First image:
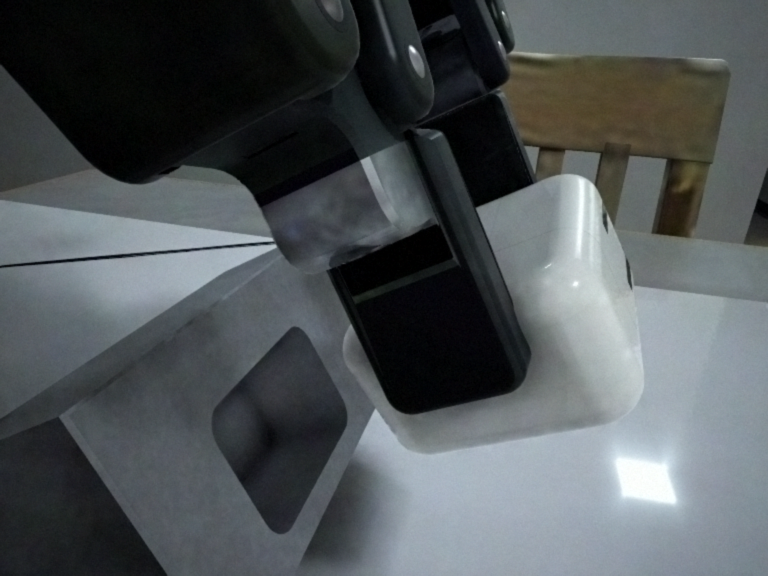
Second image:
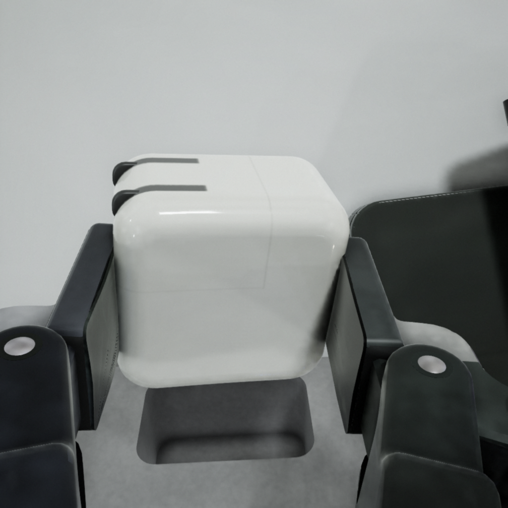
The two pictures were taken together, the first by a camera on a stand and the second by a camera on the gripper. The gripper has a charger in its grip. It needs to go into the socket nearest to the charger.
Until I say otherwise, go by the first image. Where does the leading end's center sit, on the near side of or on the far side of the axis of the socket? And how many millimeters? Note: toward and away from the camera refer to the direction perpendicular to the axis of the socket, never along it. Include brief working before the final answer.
The first image: leading end at [395, 340], socket at [291, 418]
The second image: leading end at [215, 349], socket at [225, 414]
Let g be the gap along the axis, d the offset away from the first image's camera, and s the offset downward in the first image
s ≈ -8.6 mm
In the first image it looks 24.6 mm out along the axis: 0.82 g + 0.57 d + 0.02 s = 24.6
In the second image it looks -1.0 mm across the axis (right is positive): -0.9 d + 0.43 s = -1.0
Solving: g = 32.3 mm, d = -3.0 mm
Answer: 3.0 mm to the near side
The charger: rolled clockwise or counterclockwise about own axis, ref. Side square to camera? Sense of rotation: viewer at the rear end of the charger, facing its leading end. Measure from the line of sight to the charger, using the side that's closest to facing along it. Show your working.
Across its leading end, its midline runs from [365, 292] to [424, 385]
Square to the camera, that would run from [378, 282] to [413, 399]
So it's rolled about 30° counterclockwise
Answer: Counterclockwise
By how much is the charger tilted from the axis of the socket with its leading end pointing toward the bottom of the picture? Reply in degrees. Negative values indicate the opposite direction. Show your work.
Leading end at [395, 340]
30 mm back along its center line: [533, 299]
If it were straight, that would be at [534, 291]
The difference has a component of 8.4 px toward the bottom of the picture
At about 5.45 px/mm, that's 8.4 / 5.45 = 1.5 mm
Its rear end leans asin(1.5 / 30) = 3° that way, so its leading end points toward the top of the picture
Answer: -3
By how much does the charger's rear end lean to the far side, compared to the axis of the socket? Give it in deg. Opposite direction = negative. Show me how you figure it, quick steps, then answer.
If it were straight, the charger would be seen about 67° from end-on
It's seen about 60° from end-on
Its rear end leans 67 - 60 = 7° to the near side, so its leading end points to the far side
Answer: -7
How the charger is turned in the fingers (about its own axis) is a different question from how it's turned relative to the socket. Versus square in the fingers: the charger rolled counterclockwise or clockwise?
Counterclockwise
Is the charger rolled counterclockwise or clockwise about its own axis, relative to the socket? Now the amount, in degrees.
9° counterclockwise
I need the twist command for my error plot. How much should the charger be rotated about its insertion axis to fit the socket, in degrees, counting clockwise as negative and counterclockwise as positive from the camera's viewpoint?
-9°
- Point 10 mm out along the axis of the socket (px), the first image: [326, 406]
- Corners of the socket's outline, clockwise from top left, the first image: [298, 319], [352, 416], [280, 547], [201, 420]
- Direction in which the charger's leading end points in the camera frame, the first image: [-0.82, 0.29, 0.49]
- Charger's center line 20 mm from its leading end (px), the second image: [222, 280]
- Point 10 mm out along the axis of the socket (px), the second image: [223, 389]
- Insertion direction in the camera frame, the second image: [0.03, 0.85, 0.53]
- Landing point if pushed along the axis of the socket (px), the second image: [224, 441]
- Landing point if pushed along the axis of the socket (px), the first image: [272, 384]
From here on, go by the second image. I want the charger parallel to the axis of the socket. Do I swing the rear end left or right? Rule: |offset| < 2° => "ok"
Left
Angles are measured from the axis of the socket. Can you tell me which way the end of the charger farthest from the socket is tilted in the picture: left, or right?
Right
